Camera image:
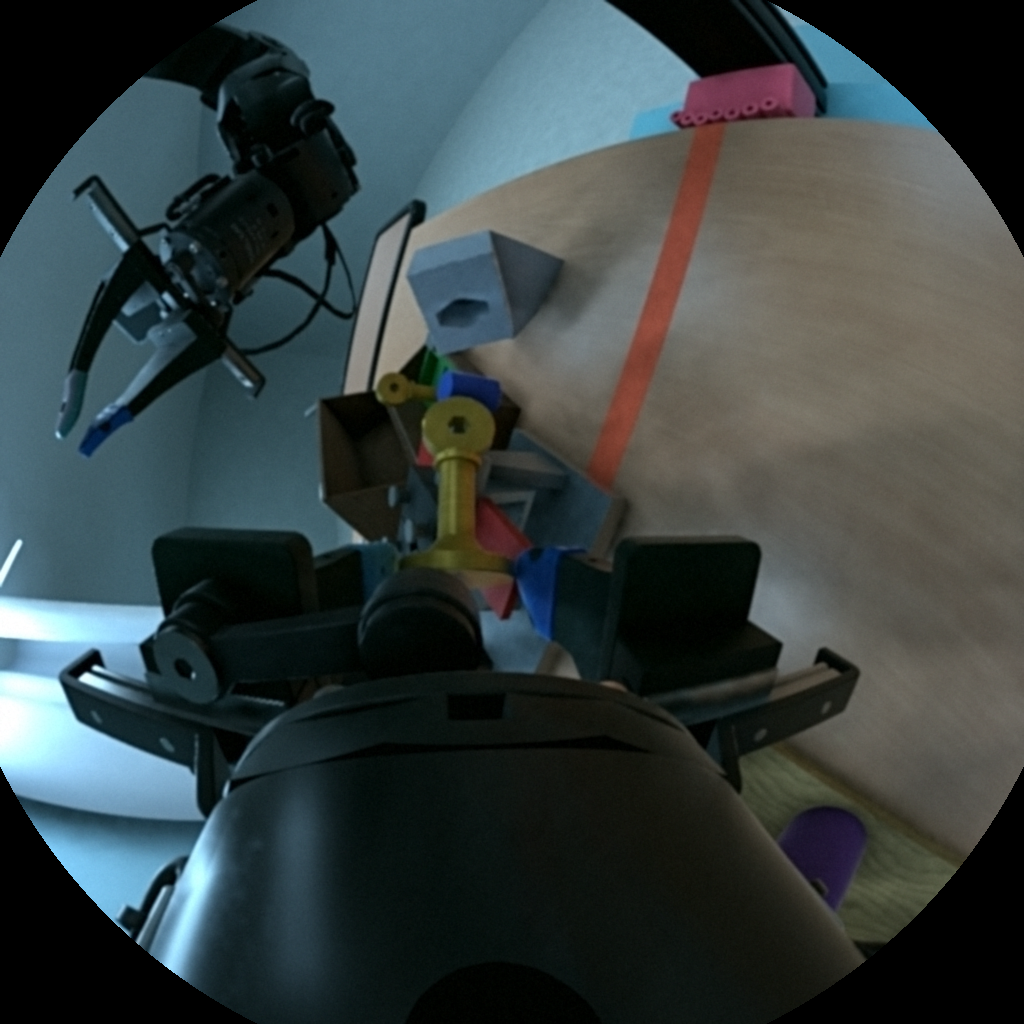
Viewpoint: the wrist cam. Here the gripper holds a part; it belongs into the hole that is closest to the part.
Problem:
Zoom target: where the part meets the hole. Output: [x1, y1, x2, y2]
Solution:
[260, 240, 670, 650]
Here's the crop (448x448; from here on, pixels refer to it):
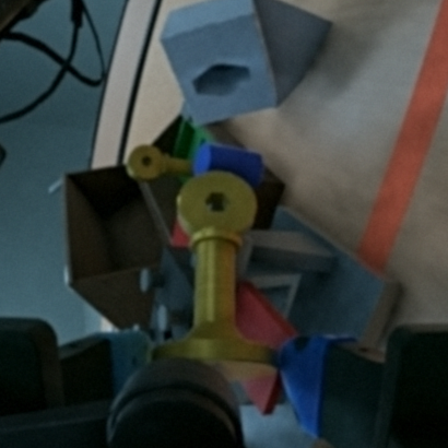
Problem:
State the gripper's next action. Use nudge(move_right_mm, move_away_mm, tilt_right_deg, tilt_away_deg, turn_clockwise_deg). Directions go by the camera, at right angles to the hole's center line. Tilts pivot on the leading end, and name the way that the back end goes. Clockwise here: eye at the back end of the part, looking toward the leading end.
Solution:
nudge(0.5, 0.0, 1, -13, 0)
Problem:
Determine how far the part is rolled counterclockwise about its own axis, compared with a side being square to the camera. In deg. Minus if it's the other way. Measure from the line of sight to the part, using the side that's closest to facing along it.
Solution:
-3
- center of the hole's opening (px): (221,80)
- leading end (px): (217,176)
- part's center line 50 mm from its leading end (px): (214,302)
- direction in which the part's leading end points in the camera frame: [-0.04, -0.94, 0.33]
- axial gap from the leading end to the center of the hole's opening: 76.1 mm
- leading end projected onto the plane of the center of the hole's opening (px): (220,80)
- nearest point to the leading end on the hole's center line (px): (219,176)
